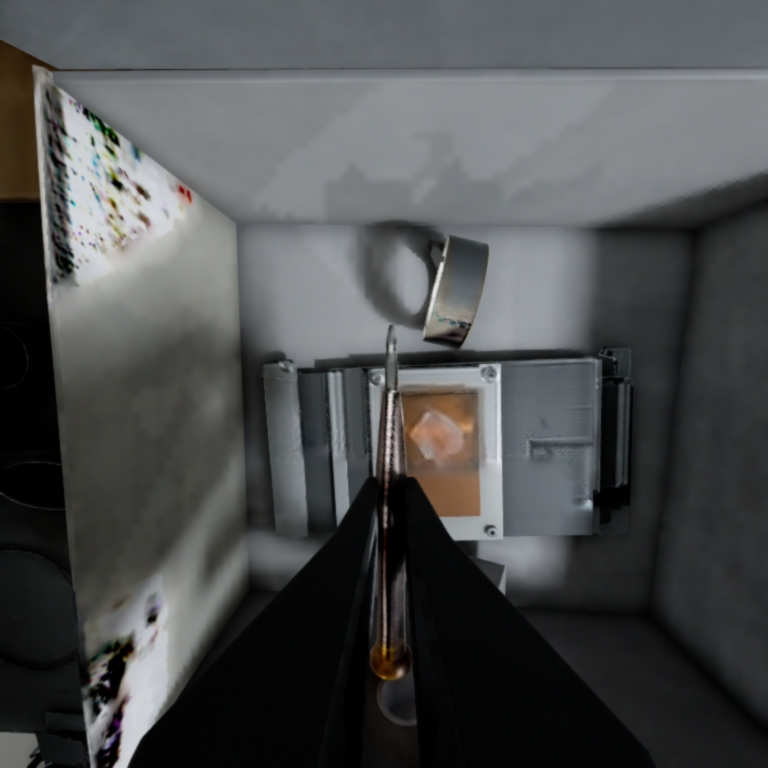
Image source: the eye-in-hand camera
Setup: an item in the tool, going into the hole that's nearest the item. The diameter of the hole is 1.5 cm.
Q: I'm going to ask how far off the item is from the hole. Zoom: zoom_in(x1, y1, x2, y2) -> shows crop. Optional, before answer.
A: zoom_in(230, 488, 510, 768)
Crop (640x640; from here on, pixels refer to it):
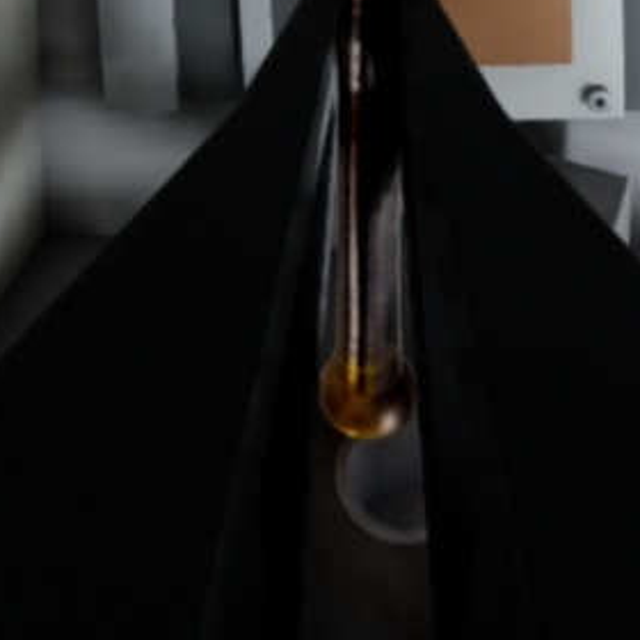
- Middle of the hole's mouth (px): (401, 471)
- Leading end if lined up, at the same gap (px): (402, 431)
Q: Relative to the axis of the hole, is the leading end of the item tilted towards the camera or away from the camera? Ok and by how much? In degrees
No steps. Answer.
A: 0.0°
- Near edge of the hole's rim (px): (403, 530)
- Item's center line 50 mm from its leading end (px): (368, 61)
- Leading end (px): (368, 402)
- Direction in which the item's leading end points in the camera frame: [0.00, 1.00, 0.10]
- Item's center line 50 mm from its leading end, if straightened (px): (368, 61)
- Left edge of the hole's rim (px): (346, 468)
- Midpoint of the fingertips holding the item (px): (369, 7)
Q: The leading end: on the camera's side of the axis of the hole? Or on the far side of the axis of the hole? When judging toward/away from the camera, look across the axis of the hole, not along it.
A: Far side
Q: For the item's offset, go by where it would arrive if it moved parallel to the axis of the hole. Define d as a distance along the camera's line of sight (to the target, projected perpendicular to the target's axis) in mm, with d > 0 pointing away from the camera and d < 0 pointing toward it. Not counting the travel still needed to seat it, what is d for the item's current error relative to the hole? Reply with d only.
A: 4.2
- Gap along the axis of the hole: 5.8 mm
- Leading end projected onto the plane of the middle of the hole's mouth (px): (368, 440)
